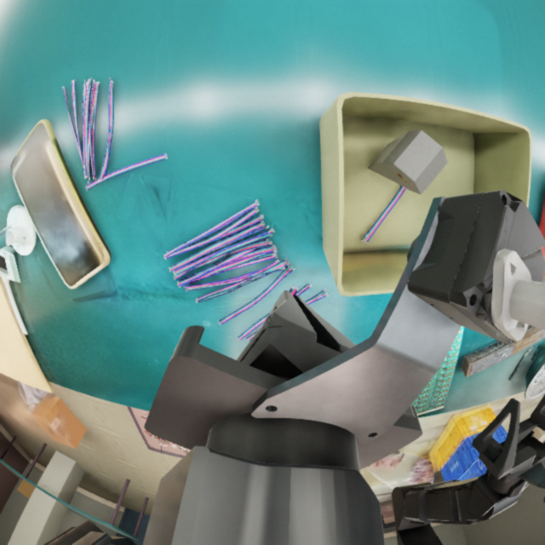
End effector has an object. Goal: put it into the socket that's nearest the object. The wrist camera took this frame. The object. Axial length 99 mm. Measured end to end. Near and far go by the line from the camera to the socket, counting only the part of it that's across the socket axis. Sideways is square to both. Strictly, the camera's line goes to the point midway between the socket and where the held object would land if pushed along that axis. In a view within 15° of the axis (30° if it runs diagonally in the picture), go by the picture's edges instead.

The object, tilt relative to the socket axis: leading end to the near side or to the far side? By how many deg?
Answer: Hard to tell from this view: probably between 2° to the far side and 30° to the far side. I'd look again from closer, or from another side.
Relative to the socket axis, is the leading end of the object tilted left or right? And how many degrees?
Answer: Unclear from this view: probably between 29° left and 0°. A closer look or another angle would help.
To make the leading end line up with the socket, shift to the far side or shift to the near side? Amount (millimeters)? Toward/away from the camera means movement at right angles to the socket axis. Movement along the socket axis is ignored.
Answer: Unclear from this view: somewhere between 0.0 mm and 12.0 mm to the far side. I'd look again from closer, or from another side.
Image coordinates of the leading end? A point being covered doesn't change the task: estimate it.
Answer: [295, 286]
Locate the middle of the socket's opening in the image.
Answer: [402, 177]
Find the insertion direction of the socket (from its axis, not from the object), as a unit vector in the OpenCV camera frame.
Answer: [0.61, -0.71, -0.35]
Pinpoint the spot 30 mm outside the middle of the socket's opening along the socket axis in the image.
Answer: [371, 213]
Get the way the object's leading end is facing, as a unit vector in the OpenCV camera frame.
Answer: [0.50, -0.84, -0.21]
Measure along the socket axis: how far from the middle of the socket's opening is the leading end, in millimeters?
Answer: 96.1 mm
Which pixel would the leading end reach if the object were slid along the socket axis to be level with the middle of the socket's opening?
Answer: [397, 172]
